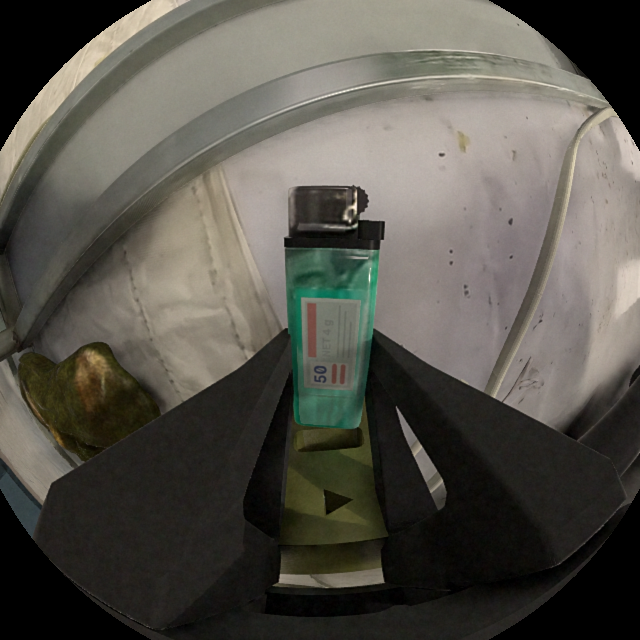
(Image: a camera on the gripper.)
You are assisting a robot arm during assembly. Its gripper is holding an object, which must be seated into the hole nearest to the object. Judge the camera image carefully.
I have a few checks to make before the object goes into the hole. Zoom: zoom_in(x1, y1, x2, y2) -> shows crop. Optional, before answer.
zoom_in(120, 170, 450, 500)
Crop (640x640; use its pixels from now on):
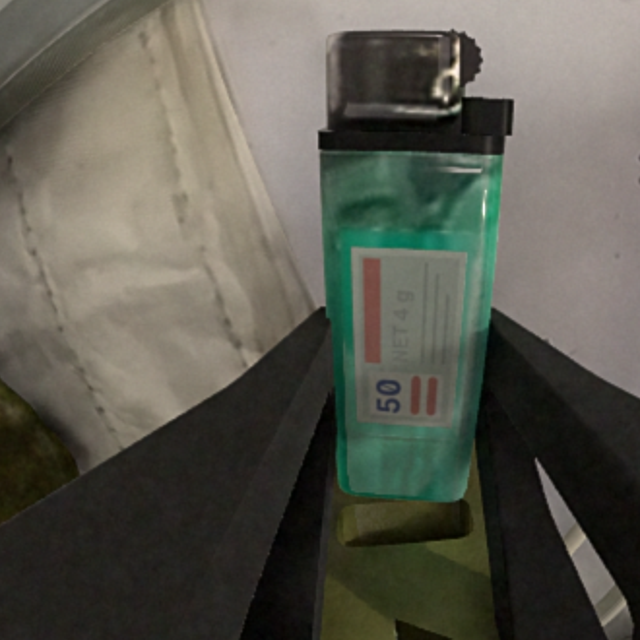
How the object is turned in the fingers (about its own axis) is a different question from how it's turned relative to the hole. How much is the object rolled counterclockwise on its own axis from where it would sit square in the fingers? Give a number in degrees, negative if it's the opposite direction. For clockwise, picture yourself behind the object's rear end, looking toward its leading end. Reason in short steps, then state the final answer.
Across its leading end, its midline runs from x=341, y=476 to x=465, y=485
Square in the fingers, that would run from x=340, y=481 to x=464, y=480
So it's rolled about 7° clockwise
So: -7
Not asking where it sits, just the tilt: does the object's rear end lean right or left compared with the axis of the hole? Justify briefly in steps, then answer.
Leading end at x=402, y=481
50 mm back along its center line: x=409, y=238
If it were straight, that would be at x=384, y=230
The difference has a component of 24.3 px right
At about 6.64 px/mm, that's 24.3 / 6.64 = 3.7 mm
Its rear end leans asin(3.7 / 50) = 4° that way, so its leading end points left
So: Right
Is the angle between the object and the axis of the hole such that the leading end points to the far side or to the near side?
Far side
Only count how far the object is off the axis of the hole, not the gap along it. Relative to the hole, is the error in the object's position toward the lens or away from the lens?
Away from the lens
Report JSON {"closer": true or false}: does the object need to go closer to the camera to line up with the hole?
{"closer": true}
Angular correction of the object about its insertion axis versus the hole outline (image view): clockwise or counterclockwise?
counterclockwise
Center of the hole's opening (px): x=404, y=521
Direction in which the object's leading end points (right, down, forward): [0.00, 0.91, 0.41]
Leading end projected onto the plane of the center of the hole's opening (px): x=403, y=499
